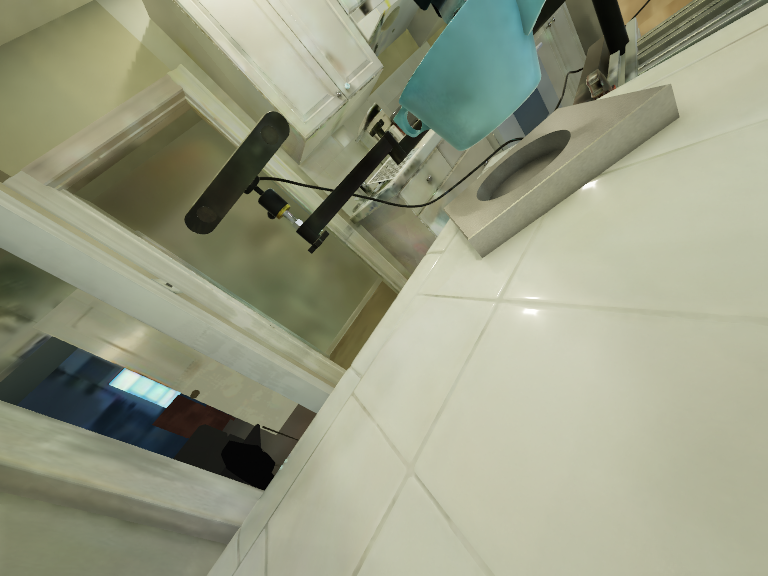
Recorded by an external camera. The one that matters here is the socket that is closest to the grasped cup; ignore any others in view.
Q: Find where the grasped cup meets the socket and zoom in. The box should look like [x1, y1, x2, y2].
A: [400, 0, 670, 270]
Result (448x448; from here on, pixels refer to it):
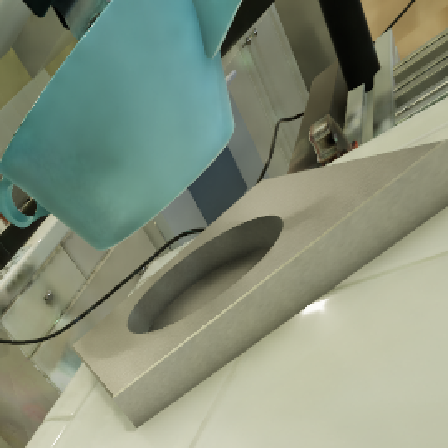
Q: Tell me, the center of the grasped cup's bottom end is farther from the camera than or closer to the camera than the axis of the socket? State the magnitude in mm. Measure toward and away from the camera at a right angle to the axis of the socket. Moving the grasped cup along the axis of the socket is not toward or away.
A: Hard to tell from this view: probably between 1 mm closer and 10 mm farther. I'd look again from closer, or from another side.
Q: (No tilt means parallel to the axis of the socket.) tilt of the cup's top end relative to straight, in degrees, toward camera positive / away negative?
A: -2°
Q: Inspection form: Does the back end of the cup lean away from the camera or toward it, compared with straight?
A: The back end leans 2° away from the camera.
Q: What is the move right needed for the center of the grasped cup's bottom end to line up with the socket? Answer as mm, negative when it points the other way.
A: -4
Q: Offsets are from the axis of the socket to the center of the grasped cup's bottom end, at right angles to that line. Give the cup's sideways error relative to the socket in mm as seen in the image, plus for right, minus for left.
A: +4 mm
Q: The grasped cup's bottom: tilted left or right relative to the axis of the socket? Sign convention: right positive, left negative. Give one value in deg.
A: 0
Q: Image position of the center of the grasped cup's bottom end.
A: (159, 197)
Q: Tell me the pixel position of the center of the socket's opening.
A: (194, 277)
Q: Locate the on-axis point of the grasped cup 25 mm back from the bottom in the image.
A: (131, 150)
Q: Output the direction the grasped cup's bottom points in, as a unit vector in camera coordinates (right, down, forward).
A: [0.69, 0.64, 0.34]
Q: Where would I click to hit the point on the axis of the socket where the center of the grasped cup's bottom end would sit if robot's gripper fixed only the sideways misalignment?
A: (151, 205)
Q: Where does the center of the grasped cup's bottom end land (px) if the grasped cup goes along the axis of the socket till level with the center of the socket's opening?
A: (202, 270)
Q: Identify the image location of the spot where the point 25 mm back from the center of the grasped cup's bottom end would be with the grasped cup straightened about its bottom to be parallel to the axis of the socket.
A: (131, 150)
